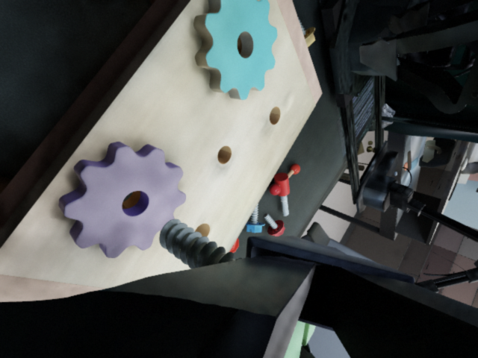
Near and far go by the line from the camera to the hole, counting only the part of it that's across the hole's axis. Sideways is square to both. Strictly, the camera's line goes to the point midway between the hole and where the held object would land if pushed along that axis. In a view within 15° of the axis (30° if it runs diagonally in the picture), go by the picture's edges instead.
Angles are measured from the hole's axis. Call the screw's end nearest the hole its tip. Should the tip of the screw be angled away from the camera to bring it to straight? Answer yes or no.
yes

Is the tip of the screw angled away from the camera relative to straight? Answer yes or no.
no

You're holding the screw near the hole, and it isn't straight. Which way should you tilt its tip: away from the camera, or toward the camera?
away

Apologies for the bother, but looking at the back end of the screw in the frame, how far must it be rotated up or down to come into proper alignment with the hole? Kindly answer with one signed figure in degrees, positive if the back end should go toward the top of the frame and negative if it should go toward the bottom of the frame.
-4°

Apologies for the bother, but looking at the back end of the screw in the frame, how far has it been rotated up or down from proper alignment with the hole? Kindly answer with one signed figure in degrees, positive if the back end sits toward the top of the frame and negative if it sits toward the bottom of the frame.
+4°

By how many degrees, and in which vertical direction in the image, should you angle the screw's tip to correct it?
4° up

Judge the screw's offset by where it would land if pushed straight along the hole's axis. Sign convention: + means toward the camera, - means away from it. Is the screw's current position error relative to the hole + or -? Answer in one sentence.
The error is -.
